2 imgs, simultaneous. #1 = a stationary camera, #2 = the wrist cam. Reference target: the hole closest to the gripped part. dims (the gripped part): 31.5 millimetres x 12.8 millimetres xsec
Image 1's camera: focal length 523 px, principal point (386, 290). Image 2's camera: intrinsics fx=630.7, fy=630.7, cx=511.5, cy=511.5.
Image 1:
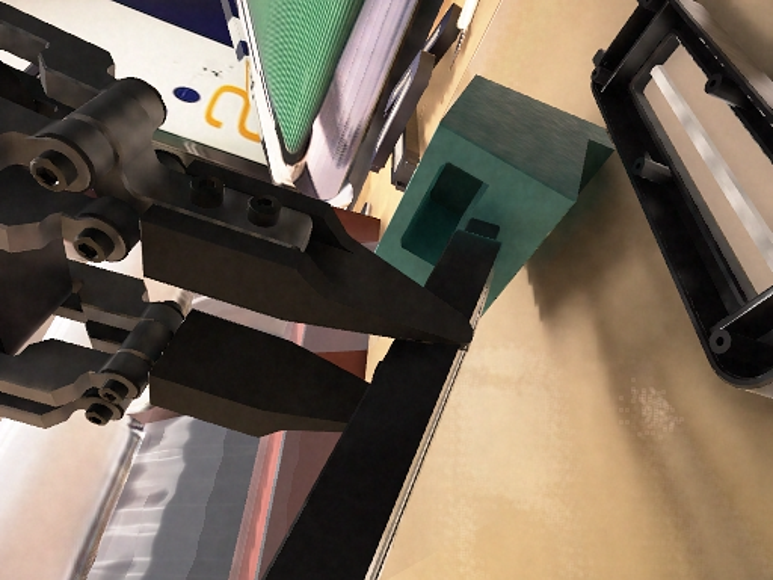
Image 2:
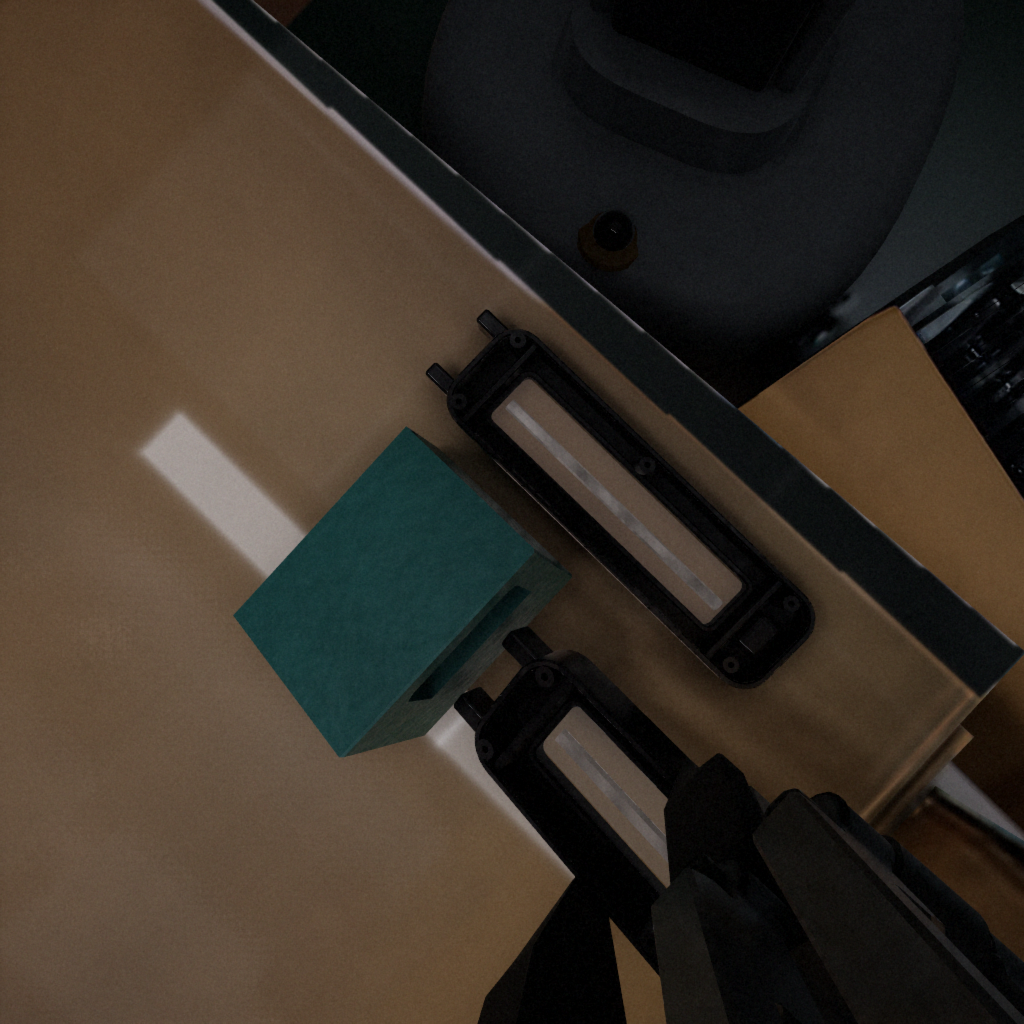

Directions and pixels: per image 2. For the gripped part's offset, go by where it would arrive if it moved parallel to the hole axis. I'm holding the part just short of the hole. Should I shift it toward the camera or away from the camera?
I should shift it toward the camera.
